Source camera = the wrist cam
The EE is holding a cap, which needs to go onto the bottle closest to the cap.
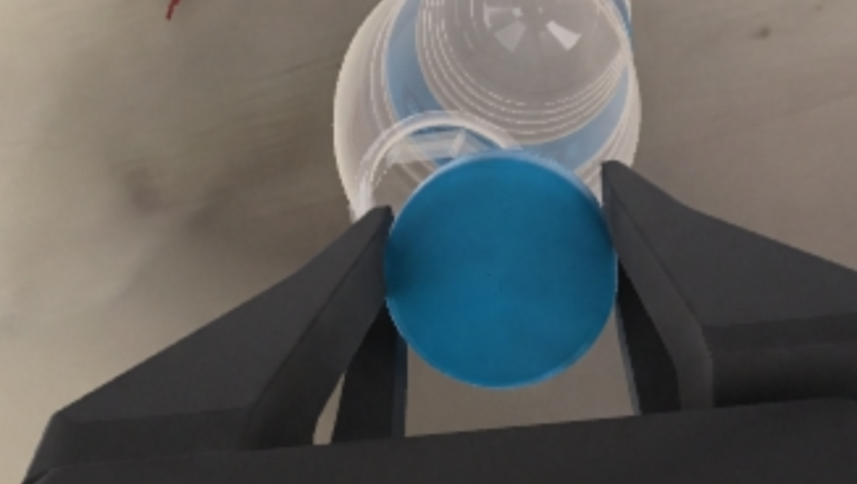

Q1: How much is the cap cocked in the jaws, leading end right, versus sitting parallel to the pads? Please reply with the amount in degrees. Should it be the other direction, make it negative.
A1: 1
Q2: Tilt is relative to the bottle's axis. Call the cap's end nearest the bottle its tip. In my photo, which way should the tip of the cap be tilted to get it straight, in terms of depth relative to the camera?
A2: Toward the camera
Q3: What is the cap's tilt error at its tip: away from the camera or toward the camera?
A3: The tip is off by 12° away from the camera.
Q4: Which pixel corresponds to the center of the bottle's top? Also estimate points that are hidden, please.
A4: [434, 230]
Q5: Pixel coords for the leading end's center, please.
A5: [503, 258]
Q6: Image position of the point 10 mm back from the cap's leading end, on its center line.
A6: [500, 271]
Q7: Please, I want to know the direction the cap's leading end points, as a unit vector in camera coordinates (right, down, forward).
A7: [0.06, -0.17, 0.98]
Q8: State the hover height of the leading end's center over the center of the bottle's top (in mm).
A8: 6.0
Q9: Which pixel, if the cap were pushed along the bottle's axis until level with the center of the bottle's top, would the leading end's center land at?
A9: [507, 244]
